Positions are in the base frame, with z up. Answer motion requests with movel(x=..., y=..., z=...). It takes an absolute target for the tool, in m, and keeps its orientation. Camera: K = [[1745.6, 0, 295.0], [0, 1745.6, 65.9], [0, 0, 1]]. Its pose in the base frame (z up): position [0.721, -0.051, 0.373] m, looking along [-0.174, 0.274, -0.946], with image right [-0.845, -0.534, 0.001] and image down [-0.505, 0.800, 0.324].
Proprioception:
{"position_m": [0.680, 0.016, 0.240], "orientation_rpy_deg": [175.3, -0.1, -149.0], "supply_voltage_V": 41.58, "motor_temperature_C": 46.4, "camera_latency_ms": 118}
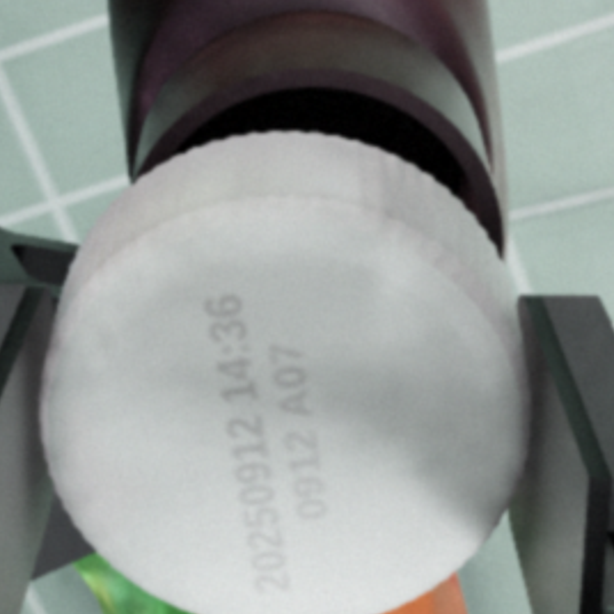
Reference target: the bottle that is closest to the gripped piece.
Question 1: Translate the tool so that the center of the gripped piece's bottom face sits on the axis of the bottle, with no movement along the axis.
movel(x=0.682, y=0.008, z=0.240)
